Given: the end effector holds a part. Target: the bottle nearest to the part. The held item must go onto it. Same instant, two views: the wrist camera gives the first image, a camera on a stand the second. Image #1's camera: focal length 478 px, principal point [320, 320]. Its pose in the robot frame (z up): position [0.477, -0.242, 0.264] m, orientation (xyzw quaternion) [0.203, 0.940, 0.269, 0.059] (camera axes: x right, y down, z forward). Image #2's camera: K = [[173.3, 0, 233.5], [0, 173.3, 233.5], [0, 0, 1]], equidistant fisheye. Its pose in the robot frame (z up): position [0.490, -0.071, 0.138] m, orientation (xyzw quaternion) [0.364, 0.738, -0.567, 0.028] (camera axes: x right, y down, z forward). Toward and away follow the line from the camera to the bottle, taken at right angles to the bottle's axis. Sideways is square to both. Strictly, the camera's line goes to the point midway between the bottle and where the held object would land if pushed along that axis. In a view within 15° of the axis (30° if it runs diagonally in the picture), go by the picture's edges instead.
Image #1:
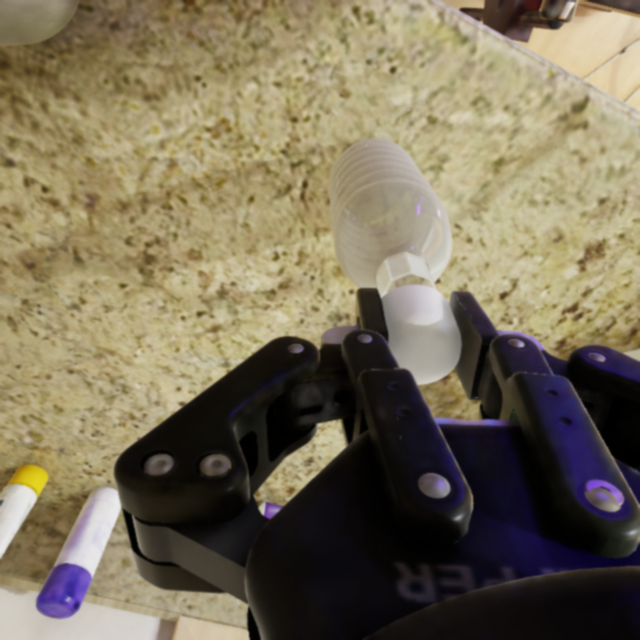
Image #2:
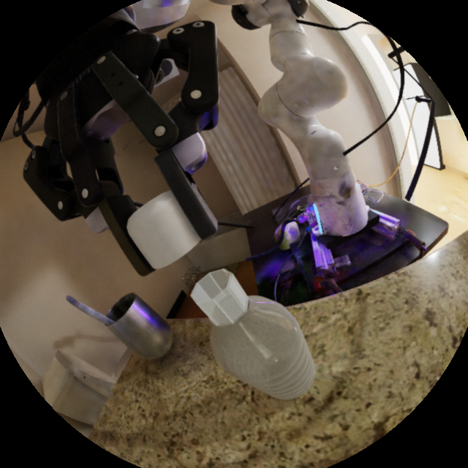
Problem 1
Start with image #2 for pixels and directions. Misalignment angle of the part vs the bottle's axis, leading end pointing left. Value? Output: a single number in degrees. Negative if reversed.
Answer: -0.6
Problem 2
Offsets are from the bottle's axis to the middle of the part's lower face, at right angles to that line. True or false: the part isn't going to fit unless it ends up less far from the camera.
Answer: True
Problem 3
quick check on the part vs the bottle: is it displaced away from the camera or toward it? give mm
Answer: away from the camera, 4.2 mm
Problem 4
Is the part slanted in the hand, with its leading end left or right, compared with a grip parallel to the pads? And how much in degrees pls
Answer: 0.3° left
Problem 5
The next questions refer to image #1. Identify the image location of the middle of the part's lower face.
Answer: [411, 319]
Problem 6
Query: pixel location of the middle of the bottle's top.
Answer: [409, 296]
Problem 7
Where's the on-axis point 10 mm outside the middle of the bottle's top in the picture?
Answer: [413, 309]
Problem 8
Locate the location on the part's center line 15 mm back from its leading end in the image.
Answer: [417, 342]
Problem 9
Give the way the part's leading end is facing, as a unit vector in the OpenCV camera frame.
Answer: [0.02, -0.52, 0.85]
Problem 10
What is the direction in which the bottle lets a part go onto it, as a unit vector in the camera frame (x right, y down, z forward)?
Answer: [0.00, -0.53, 0.85]
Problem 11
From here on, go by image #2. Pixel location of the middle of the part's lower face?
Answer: [178, 248]
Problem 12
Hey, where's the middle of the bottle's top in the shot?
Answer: [210, 285]
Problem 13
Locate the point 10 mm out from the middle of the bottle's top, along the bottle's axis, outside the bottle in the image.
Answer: [199, 269]
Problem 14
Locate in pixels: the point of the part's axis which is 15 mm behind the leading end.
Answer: [159, 219]
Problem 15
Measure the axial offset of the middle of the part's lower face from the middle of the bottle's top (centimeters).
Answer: 2.24
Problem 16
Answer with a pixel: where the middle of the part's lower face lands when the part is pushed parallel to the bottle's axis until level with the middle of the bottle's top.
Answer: [204, 284]
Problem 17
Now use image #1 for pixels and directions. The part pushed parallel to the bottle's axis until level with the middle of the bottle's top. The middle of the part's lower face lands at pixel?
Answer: [402, 289]
